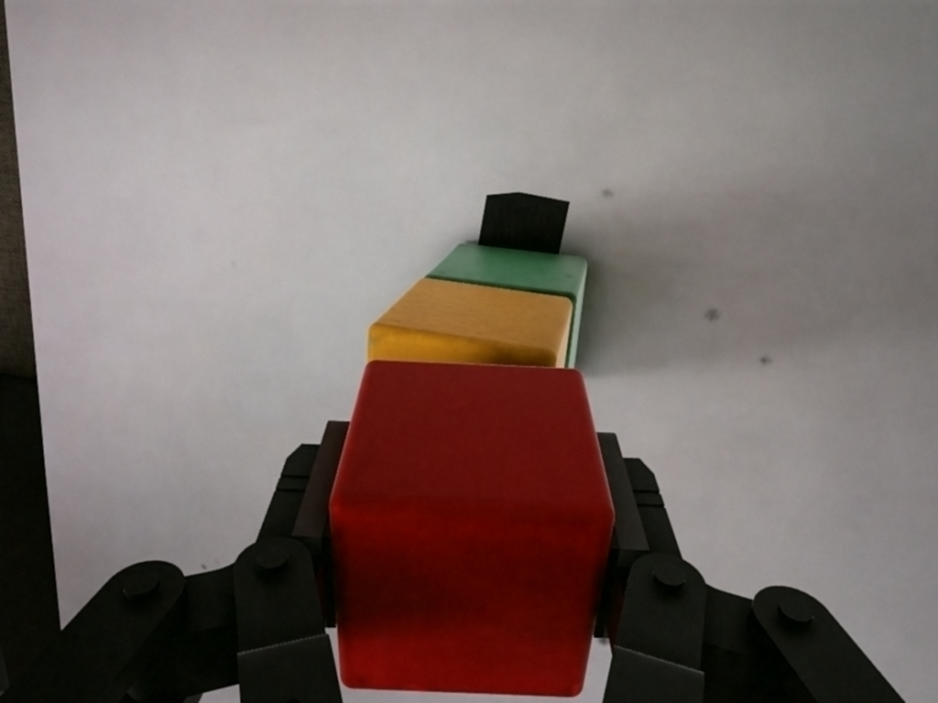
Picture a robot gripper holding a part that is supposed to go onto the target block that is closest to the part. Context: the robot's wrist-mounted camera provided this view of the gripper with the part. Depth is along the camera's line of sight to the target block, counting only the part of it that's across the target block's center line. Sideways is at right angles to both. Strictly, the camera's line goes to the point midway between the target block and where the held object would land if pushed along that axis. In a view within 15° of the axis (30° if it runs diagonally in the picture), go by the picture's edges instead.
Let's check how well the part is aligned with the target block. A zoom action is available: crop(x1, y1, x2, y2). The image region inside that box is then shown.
crop(260, 163, 800, 703)
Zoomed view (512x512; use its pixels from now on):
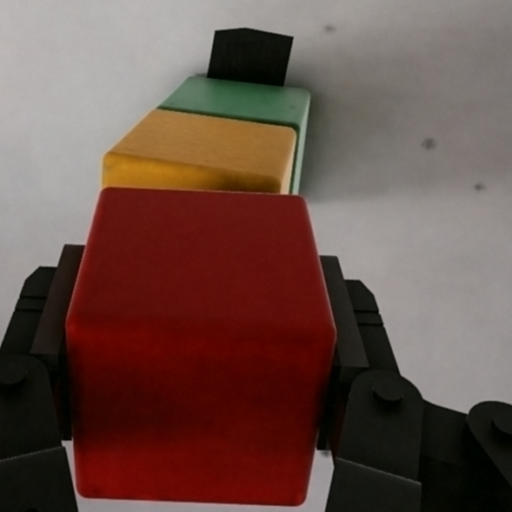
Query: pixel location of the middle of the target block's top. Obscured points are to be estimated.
(182,250)
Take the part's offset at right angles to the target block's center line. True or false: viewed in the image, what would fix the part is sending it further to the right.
False
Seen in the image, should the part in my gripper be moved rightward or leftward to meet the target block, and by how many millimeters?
Leftward, 6.2 mm
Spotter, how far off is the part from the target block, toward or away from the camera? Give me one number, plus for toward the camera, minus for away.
+5.2 mm
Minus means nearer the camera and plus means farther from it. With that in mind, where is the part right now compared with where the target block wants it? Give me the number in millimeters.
-5.2 mm
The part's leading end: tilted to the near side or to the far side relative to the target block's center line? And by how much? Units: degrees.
3° to the near side
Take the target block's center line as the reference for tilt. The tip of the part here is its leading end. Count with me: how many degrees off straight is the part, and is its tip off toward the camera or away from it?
3 degrees, toward the camera.
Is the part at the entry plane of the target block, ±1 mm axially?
No
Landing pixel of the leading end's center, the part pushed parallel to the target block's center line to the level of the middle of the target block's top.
(210,244)
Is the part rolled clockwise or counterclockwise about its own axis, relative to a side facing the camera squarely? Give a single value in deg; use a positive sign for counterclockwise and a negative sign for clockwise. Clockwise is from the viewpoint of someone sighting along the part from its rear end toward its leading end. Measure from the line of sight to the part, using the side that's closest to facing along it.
-2
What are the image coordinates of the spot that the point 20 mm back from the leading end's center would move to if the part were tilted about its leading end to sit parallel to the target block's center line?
(179,314)
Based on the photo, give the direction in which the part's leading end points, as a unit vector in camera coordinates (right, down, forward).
[0.01, -0.49, 0.87]
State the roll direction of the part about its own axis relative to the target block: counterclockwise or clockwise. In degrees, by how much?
1° counterclockwise
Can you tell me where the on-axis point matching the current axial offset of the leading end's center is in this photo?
(168,276)
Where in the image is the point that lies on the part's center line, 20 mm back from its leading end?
(197,326)
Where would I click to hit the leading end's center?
(198,270)
